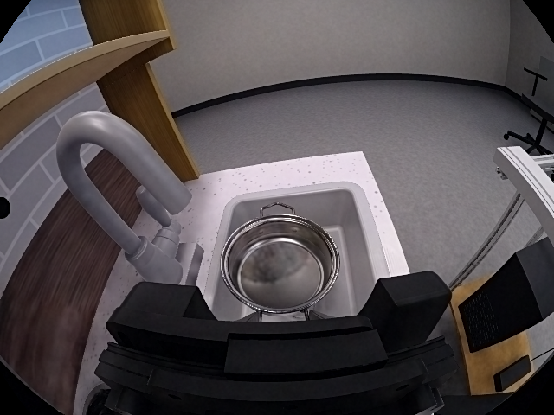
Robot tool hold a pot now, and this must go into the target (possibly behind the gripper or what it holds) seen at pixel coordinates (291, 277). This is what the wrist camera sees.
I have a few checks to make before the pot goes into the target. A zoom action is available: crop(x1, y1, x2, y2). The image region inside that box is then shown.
crop(140, 95, 460, 415)
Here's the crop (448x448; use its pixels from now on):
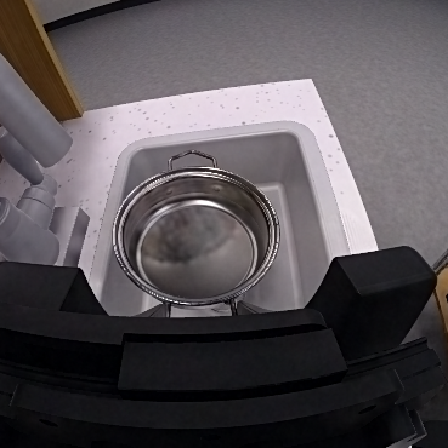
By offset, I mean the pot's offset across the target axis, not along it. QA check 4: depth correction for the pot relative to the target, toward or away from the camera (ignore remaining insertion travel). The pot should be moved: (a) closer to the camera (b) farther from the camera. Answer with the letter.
a
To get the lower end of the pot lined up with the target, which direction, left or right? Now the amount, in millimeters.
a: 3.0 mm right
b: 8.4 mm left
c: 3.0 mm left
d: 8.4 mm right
d
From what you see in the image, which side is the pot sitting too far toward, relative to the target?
The left
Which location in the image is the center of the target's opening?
(211, 255)
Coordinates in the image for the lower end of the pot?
(196, 250)
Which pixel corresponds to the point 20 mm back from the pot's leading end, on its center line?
(196, 234)
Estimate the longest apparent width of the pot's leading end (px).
123 px
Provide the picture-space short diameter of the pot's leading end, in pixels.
105 px
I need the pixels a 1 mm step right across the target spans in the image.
1.5
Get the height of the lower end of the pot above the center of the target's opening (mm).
8.5 mm
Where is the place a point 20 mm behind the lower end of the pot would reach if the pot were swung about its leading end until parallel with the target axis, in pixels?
(190, 236)
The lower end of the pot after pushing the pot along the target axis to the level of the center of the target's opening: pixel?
(199, 256)
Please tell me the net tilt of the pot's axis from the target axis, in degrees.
11°
